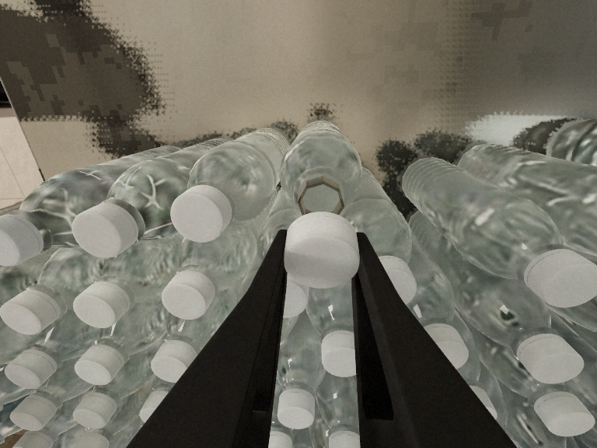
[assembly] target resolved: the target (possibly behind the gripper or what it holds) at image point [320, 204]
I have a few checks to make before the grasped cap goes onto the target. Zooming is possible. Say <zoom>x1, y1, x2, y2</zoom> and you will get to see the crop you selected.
<zoom>240, 150, 380, 290</zoom>
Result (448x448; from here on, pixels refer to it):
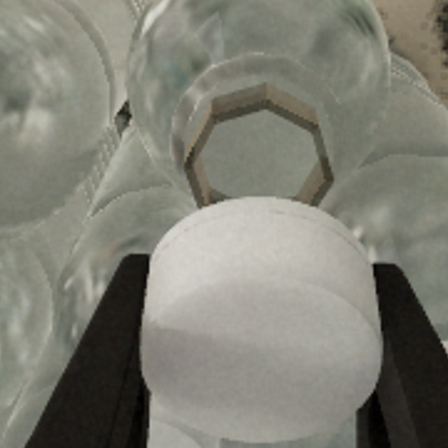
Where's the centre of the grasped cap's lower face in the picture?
(258, 285)
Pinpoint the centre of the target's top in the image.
(258, 172)
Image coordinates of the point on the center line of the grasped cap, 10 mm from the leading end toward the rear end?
(259, 342)
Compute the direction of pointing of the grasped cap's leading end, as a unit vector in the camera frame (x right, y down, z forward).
[0.06, -0.62, 0.78]
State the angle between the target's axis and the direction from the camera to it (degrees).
20
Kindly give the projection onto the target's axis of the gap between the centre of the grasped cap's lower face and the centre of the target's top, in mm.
27.1
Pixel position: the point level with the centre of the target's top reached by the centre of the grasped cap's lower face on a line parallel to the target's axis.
(258, 204)
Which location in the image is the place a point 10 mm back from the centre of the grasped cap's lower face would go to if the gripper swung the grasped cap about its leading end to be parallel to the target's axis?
(259, 325)
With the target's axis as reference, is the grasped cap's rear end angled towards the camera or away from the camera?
Away
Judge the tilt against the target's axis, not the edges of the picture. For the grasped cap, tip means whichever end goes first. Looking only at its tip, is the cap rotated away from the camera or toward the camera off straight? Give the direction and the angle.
Toward the camera, 14°
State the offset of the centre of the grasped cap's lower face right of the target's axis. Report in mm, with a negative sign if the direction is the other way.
-0.1
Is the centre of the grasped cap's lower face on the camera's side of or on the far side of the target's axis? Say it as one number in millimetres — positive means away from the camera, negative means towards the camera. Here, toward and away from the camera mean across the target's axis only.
5.3
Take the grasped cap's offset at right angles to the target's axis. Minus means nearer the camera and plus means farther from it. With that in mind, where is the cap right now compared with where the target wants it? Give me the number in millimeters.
+5.3 mm
